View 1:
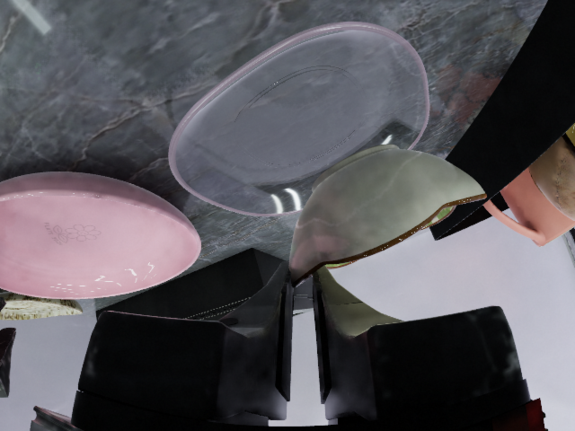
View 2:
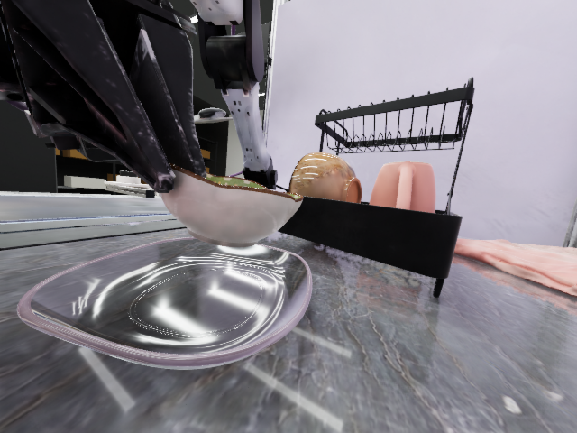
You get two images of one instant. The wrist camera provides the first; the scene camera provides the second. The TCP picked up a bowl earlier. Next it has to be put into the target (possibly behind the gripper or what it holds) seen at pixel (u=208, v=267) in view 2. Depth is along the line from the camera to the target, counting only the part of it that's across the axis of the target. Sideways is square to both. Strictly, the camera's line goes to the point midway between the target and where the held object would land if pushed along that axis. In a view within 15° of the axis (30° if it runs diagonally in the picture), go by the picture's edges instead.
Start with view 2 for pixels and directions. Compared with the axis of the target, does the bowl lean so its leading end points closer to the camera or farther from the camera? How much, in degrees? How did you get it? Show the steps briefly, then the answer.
If it were straight, the bowl would be seen about 76° from end-on
It's seen about 72° from end-on
Its tail end leans 76 - 72 = 4° closer to the camera, so its leading end points farther from the camera
Answer: 4° farther

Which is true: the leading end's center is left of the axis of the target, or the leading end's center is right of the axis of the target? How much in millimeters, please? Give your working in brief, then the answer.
Leading end at (225, 234), target at (208, 267)
Gap along the axis ≈ 20.8 mm
Pushed straight in, it lands at (223, 261)
Its miss has a component of 14.9 px right
Scale that way ≈ 1.48 px/mm
Offset = 14.9 / 1.48 = 10.1 mm
Answer: 10.1 mm right

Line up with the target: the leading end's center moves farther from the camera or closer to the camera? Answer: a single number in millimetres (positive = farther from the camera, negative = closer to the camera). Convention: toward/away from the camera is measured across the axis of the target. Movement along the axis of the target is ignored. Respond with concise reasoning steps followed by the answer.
View 2: leading end at (225, 234), target at (208, 267)
View 1: leading end at (355, 170), target at (316, 149)
Let g be the gap along the axis, d the offset away from view 2's camera, and s the offset to the right in view 2
s ≈ 10.0 mm
In view 2 it looks 22.9 mm out along the axis: 0.92 g + 0.39 d - 0.01 s = 22.9
In view 1 it looks 14.2 mm across the axis (right is positive): 0.75 d + 0.66 s = 14.2
Solving: g = 20.7 mm, d = 10.1 mm
Answer: -10.1

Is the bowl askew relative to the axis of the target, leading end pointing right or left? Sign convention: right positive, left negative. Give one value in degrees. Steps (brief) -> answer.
Leading end at (225, 234)
30 mm back along its center line: (233, 195)
If it were straight, that would be at (227, 193)
The difference has a component of 6.3 px right
At about 1.45 px/mm, that's 6.3 / 1.45 = 4.3 mm
Its tail end leans asin(4.3 / 30) = 8° that way, so its leading end points left
Answer: -8
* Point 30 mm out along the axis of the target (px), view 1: (337, 195)
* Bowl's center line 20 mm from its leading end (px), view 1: (373, 204)
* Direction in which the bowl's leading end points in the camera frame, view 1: [-0.37, -0.90, 0.24]
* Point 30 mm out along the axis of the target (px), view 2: (210, 224)
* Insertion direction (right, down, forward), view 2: [-0.10, 0.99, 0.13]
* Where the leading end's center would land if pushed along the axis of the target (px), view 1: (340, 139)

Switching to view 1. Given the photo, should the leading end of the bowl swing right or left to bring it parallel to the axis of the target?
Right

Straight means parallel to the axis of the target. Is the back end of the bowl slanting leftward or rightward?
It slants rightward.
